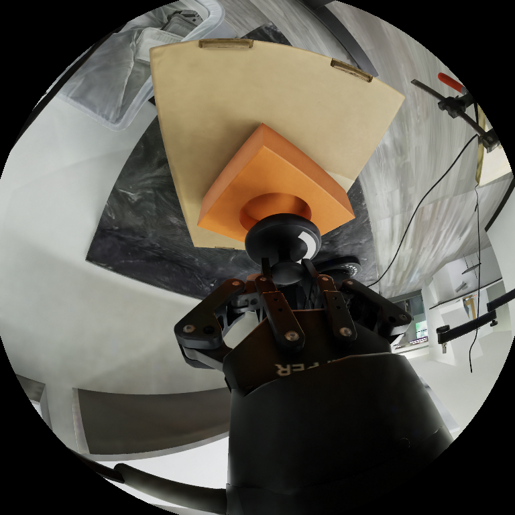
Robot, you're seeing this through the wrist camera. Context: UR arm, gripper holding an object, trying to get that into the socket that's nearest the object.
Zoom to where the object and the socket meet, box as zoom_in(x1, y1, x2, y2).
zoom_in(200, 160, 360, 320)
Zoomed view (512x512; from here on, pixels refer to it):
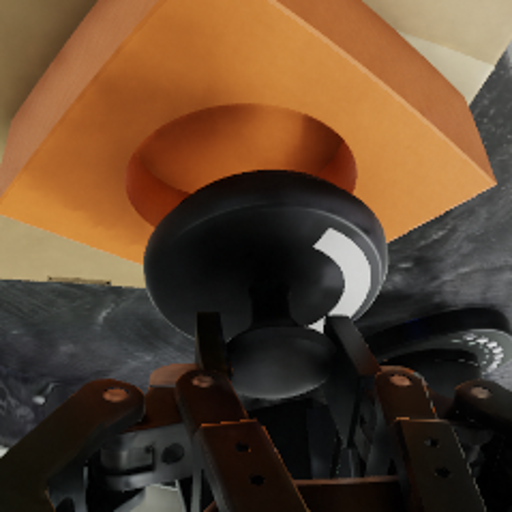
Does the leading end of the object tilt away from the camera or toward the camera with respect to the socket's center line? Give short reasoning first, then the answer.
If it were straight, the object would be seen about 58° from end-on
It's seen about 49° from end-on
Its tail end leans 58 - 49 = 9° toward the camera, so its leading end points away from the camera
=> away
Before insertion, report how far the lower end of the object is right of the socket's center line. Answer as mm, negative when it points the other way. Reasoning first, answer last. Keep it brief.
Leading end at [264, 250], socket at [241, 187]
Gap along the axis ≈ 21.8 mm
Pushed straight in, it lands at [260, 195]
Its miss has a component of 17.7 px right
Scale that way ≈ 3.0 px/mm
Offset = 17.7 / 3.0 = 5.9 mm
=> 5.9
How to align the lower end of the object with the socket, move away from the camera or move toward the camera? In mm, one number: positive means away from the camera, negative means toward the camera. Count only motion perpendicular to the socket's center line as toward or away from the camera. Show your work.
Leading end at [264, 250], socket at [241, 187]
Gap along the axis ≈ 21.8 mm
Pushed straight in, it lands at [260, 195]
Its miss has a component of 9.5 px away from the camera
Scale that way ≈ 1.81 px/mm
Offset = 9.5 / 1.81 = 5.2 mm
=> -5.2
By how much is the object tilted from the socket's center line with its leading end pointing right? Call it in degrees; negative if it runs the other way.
-2
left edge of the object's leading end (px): [159, 259]
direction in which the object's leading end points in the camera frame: [0.00, -0.81, 0.59]
